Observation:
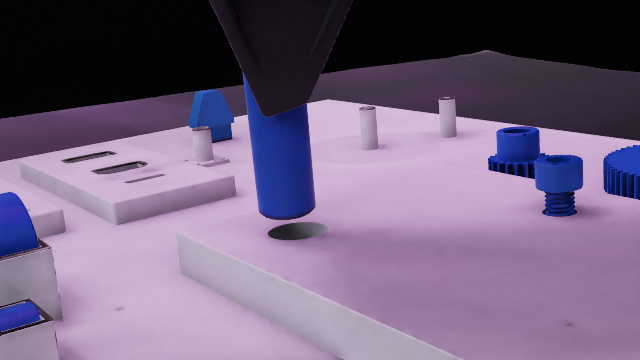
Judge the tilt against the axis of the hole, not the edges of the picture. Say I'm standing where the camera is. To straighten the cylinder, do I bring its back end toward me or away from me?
Away
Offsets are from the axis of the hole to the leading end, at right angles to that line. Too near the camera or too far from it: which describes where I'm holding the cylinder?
Too near the camera.
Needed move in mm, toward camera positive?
-2.9 mm
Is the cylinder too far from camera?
No
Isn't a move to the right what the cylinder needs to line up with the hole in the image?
Yes
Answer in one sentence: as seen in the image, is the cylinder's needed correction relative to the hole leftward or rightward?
Its needed correction is rightward.
